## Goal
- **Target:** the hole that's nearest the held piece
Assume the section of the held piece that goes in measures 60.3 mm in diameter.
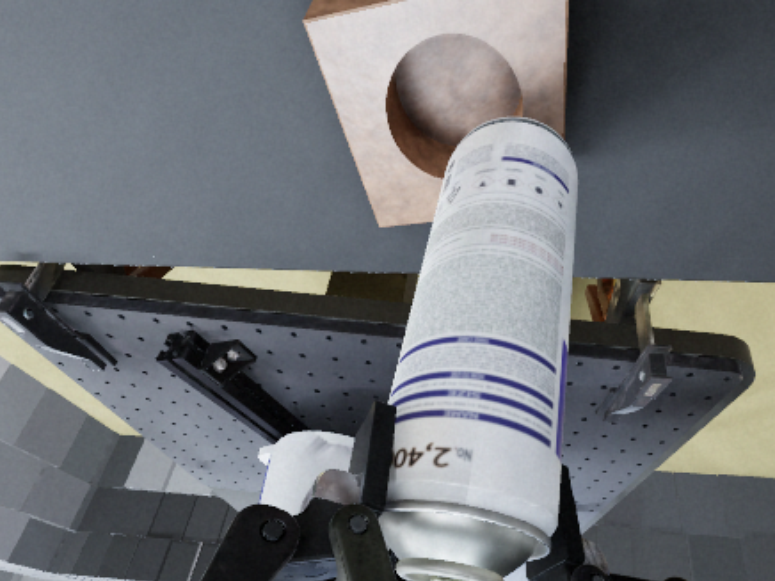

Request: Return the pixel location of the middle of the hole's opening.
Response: (453, 116)

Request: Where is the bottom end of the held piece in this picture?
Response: (510, 181)

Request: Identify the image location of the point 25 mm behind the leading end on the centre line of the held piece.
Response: (504, 218)

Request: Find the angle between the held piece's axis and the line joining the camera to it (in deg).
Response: 36

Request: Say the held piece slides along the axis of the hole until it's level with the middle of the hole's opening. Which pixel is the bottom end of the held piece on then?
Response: (511, 159)

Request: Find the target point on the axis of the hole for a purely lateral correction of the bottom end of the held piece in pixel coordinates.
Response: (450, 137)

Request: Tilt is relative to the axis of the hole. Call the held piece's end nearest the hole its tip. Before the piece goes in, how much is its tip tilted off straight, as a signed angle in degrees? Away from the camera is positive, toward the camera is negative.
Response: -2°

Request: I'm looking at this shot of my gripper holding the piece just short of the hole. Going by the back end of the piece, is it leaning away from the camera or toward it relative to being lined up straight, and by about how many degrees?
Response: Away from the camera, 2°

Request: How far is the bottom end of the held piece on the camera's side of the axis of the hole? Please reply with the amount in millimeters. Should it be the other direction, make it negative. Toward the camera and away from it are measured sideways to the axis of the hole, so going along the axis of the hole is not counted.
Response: -17.7

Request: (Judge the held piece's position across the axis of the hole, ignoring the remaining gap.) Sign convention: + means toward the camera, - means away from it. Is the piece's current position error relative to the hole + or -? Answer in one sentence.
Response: The error is -.
